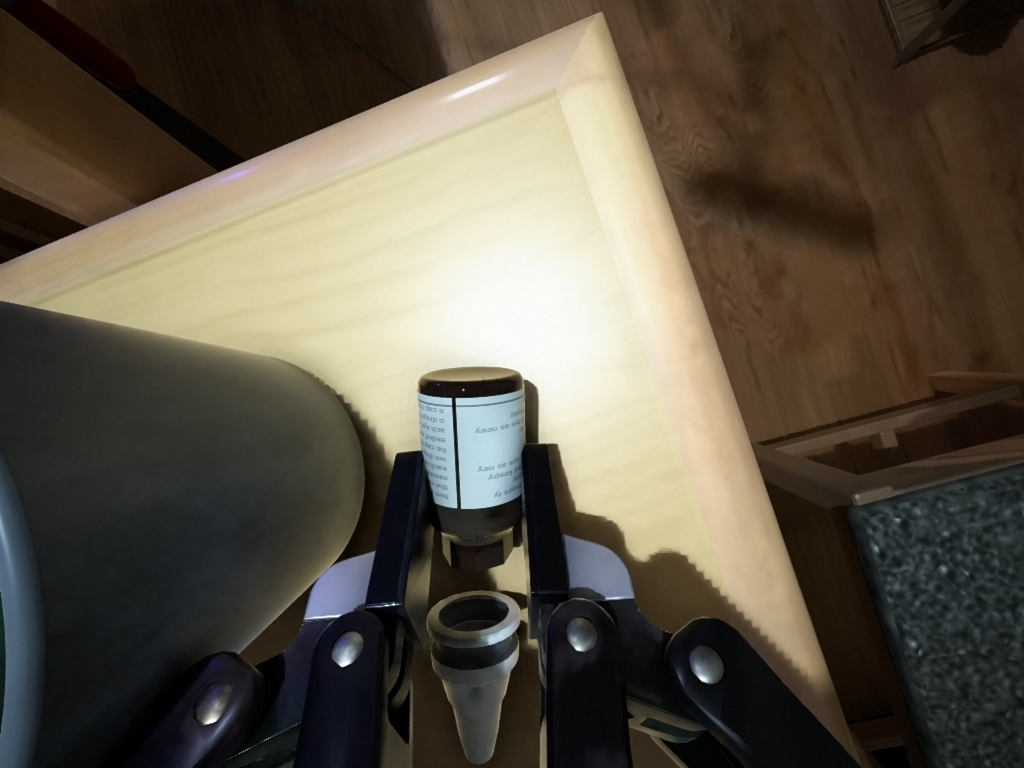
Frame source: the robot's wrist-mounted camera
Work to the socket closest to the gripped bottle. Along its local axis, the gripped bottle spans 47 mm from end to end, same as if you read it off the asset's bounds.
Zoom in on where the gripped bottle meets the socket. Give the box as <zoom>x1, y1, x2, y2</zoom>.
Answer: <zoom>240, 318, 690, 768</zoom>
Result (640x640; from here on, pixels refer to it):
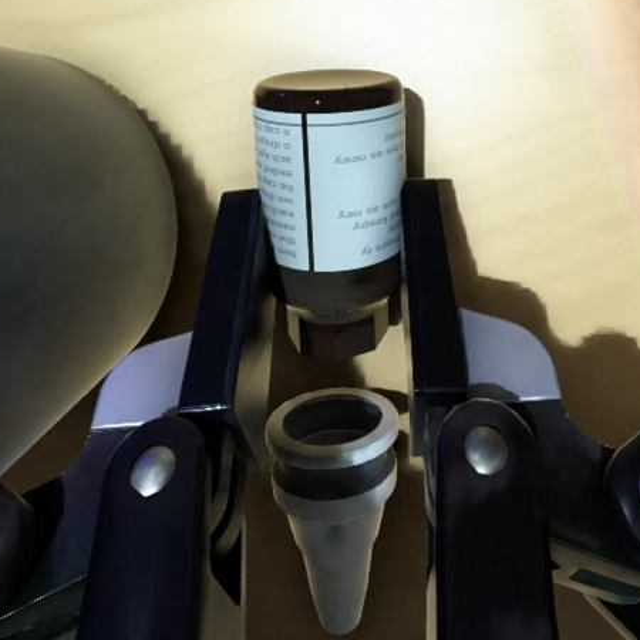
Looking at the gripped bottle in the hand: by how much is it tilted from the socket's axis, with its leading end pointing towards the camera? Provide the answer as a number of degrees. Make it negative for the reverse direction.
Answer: -11
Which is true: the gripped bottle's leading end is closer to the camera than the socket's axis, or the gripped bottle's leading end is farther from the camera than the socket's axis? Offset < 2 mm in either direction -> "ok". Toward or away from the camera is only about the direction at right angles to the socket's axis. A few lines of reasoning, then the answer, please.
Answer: Leading end at [338, 331], socket at [332, 417]
Gap along the axis ≈ 17.0 mm
Pushed straight in, it lands at [342, 424]
Its miss has a component of 7.5 px closer to the camera
Scale that way ≈ 2.78 px/mm
Offset = 7.5 / 2.78 = 2.7 mm
So: Closer
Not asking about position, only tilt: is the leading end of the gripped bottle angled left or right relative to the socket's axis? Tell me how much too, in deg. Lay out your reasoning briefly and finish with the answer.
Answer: Leading end at [338, 331]
30 mm back along its center line: [331, 175]
If it were straight, that would be at [331, 168]
The difference has a component of 0.6 px left
At about 5.58 px/mm, that's 0.6 / 5.58 = 0.1 mm
Its tail end leans asin(0.1 / 30) = 0° that way
So: 0°
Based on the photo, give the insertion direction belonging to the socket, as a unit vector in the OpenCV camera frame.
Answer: [0.04, 1.00, -0.01]
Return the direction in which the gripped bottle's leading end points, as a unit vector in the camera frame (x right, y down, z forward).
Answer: [0.03, 0.98, 0.18]
